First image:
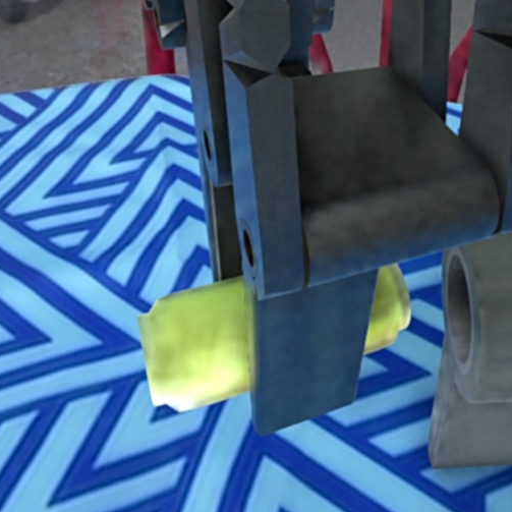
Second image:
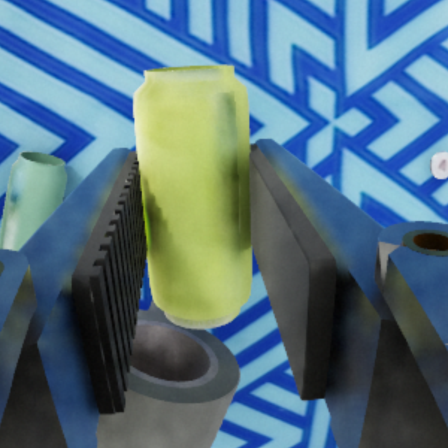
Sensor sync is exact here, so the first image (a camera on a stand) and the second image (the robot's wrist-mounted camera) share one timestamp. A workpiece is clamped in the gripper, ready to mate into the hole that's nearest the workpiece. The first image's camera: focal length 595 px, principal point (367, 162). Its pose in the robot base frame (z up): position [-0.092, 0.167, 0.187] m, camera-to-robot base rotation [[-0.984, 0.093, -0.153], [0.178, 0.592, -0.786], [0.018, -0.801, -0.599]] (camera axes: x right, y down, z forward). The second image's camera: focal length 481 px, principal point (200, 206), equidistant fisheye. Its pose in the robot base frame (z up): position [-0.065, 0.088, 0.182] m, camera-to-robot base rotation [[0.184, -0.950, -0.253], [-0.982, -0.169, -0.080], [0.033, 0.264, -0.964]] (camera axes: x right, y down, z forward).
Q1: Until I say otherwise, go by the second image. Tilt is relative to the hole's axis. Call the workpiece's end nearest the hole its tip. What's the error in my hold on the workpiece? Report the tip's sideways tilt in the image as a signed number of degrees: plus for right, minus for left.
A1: 19°

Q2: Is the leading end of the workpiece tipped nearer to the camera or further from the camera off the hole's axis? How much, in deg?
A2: further, 7°

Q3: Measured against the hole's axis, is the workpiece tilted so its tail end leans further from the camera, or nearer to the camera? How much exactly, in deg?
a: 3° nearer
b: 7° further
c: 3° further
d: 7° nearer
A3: d
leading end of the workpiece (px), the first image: (392, 290)
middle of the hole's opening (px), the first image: (458, 308)
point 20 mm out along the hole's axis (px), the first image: (372, 311)
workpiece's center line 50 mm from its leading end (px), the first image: (176, 351)
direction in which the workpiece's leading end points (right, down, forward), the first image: [0.91, -0.17, 0.38]
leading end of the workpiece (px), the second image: (202, 308)
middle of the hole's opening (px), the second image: (163, 351)
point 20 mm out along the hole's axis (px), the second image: (185, 282)
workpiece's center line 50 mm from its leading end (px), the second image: (190, 96)
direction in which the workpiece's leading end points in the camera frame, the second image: [0.05, 0.94, 0.33]
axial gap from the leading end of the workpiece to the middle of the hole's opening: 14.8 mm
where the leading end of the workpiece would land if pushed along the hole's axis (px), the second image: (185, 357)
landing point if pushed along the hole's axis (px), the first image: (453, 287)

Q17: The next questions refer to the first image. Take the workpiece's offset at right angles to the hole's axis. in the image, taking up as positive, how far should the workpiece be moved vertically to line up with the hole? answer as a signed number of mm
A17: -4.7 mm

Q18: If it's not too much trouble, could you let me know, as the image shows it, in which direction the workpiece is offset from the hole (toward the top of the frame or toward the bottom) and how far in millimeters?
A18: Toward the top of the frame, 4.7 mm

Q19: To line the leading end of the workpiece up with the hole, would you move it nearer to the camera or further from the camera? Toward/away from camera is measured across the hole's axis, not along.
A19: nearer

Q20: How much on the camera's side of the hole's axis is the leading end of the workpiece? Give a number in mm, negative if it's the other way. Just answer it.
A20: -3.4

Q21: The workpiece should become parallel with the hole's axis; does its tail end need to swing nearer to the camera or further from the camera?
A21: further
